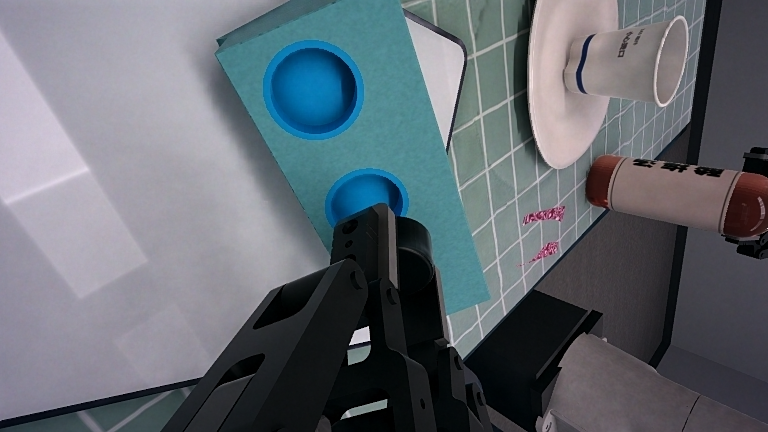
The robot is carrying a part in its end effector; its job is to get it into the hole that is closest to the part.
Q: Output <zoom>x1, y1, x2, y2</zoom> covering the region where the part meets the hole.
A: <zoom>290, 130, 450, 290</zoom>
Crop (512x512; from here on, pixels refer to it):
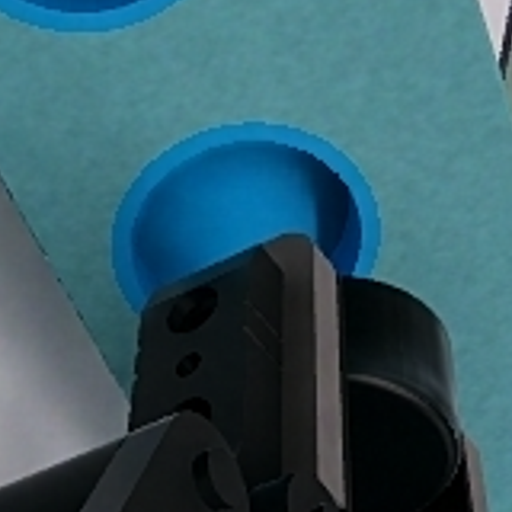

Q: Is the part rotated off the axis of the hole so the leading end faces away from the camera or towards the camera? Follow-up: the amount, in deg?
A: Towards, 10°

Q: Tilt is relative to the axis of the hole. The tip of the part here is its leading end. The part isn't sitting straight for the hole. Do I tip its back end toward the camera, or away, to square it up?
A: Toward

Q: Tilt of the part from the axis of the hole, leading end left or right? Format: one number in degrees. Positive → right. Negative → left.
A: 10

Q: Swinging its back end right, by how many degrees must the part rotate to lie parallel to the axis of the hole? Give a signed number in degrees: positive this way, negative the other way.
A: 10

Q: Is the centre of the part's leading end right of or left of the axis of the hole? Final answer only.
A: Right

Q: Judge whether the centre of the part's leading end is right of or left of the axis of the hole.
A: Right
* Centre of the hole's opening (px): x=247, y=245
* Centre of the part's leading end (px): x=330, y=361
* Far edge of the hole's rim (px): x=272, y=336
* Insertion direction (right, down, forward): [-0.15, -0.53, 0.83]
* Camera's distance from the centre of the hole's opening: 19.7 cm
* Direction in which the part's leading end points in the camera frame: [-0.02, -0.69, 0.72]
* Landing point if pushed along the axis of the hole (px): x=294, y=237
